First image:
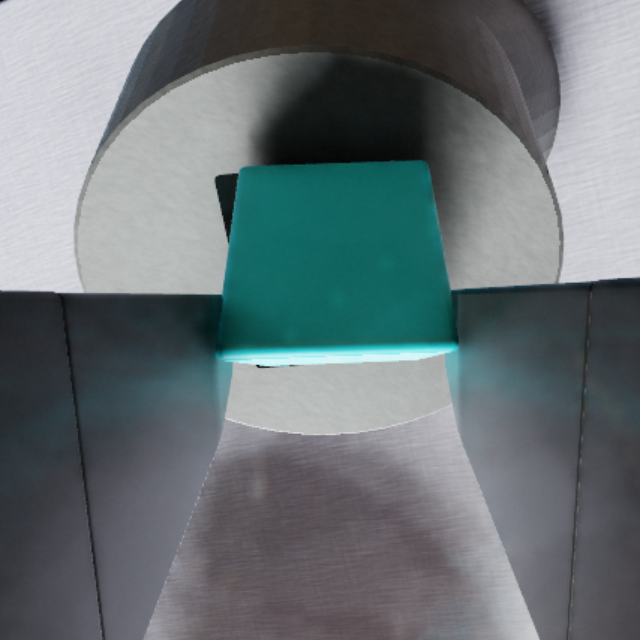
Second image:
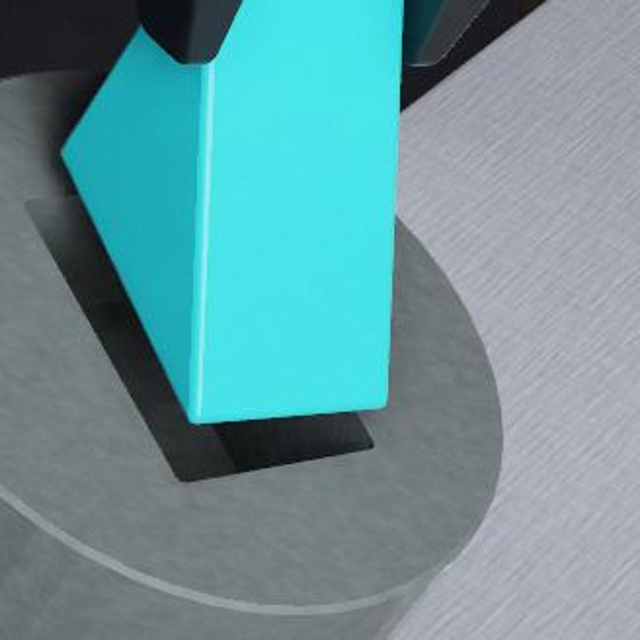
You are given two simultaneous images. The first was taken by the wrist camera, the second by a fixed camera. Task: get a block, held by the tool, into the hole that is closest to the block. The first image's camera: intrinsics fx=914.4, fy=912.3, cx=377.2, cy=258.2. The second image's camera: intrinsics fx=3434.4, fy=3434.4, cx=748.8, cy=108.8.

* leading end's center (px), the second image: (219, 281)
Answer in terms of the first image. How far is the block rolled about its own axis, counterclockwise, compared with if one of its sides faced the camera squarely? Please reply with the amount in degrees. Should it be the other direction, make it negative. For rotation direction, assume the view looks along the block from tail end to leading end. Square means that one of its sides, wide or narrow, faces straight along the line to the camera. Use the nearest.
1
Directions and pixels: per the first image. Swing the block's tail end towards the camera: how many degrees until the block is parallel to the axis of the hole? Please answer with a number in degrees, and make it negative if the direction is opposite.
1
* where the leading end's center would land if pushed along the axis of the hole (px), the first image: (338, 254)
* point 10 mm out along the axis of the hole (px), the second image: (236, 271)
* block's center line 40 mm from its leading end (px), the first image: (343, 459)
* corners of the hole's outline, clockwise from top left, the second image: (21, 200), (218, 180), (377, 448), (179, 484)
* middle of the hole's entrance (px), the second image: (199, 325)
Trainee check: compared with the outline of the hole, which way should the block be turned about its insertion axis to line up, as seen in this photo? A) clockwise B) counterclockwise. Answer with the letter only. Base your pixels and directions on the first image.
B
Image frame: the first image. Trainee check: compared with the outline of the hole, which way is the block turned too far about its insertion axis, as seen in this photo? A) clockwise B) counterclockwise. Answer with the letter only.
A
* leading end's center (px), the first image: (338, 266)
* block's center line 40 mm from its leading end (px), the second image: (379, 60)
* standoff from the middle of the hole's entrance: 3.2 mm
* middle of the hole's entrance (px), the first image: (321, 273)
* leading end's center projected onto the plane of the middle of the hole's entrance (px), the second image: (208, 298)
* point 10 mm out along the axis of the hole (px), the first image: (320, 311)
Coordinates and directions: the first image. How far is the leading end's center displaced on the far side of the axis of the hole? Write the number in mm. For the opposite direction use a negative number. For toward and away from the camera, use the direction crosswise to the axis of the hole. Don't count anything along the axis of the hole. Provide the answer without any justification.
-3.9
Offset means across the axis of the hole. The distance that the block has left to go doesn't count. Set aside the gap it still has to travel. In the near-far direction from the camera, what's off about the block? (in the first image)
It's too near the camera.
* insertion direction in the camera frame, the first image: [-0.03, -0.61, 0.79]
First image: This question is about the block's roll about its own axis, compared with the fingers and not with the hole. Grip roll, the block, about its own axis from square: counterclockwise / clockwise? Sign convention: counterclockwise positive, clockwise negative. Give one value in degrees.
1
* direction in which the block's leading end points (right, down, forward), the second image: [-0.53, 0.65, 0.54]
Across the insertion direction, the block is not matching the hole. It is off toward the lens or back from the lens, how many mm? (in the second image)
Back from the lens, 4.7 mm.
